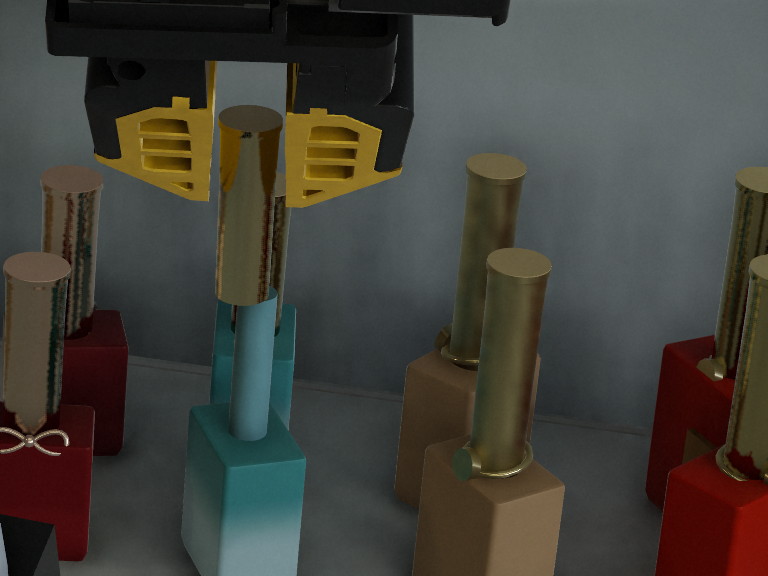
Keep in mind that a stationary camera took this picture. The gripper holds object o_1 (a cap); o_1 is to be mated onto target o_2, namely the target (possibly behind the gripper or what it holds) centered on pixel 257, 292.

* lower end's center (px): [241, 293]
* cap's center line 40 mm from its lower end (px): [249, 137]
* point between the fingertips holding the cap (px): [248, 179]
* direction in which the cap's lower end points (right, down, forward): [-0.07, 0.89, 0.46]
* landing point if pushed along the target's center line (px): [241, 300]
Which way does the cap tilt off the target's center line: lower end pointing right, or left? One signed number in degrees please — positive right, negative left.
1
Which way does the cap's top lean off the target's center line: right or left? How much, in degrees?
left, 1 degree
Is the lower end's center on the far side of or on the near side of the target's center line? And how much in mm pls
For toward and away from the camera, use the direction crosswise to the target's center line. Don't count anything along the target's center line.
near side, 4.8 mm
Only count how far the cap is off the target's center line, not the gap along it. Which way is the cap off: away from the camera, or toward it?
toward
